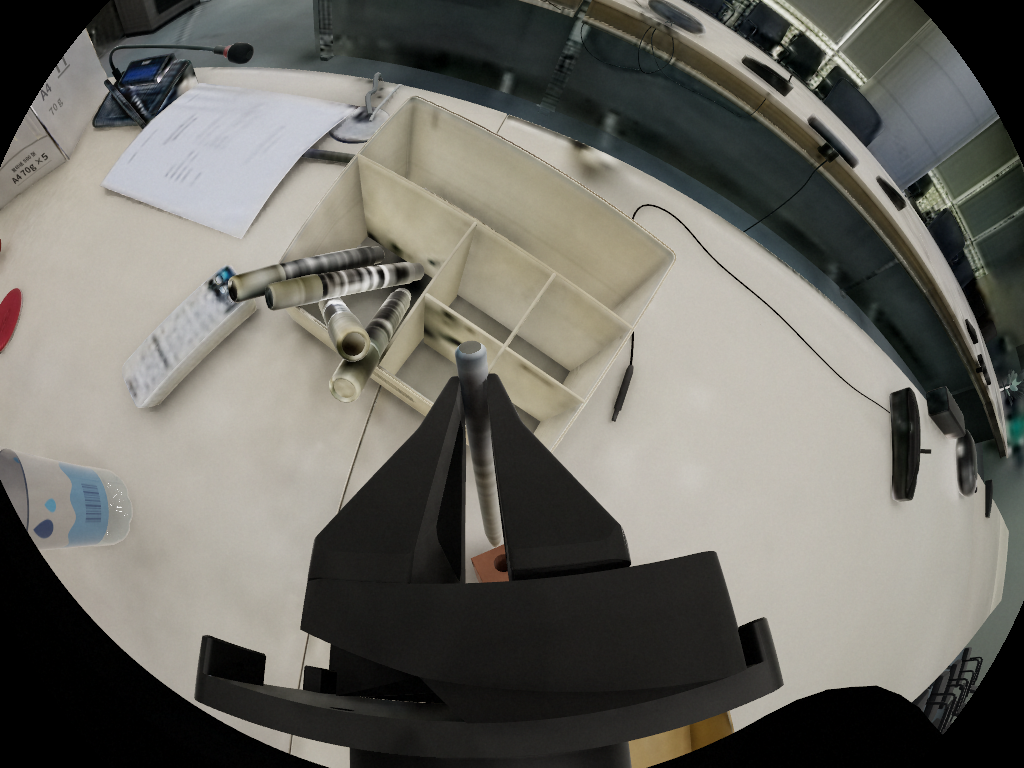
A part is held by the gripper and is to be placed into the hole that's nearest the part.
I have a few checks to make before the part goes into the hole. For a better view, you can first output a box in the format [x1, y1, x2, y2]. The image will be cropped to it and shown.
[440, 510, 540, 610]
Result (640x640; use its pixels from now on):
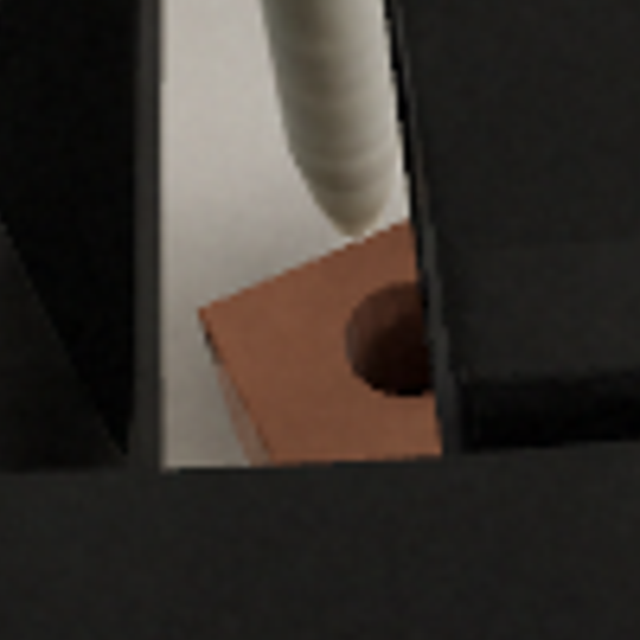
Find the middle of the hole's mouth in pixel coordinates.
(407,339)
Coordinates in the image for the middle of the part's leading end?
(355,212)
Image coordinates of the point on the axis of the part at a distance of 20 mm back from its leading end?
(340,111)
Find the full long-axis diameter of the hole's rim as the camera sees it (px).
128 px
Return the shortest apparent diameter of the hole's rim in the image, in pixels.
113 px
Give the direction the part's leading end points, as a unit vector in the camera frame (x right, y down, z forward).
[0.02, 0.75, 0.66]
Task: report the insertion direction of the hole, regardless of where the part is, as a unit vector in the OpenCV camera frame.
[0.03, 0.75, 0.66]
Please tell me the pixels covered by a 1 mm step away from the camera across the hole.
8.9
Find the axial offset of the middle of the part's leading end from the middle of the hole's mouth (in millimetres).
37 mm
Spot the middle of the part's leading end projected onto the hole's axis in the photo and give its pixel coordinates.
(388,190)
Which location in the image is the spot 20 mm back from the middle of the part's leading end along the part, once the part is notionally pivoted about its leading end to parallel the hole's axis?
(339,111)
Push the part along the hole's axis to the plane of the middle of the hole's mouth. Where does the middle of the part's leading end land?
(378,359)
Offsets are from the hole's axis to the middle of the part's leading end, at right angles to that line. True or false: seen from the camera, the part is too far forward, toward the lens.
True
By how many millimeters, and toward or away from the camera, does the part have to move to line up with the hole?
2 mm away from the camera.
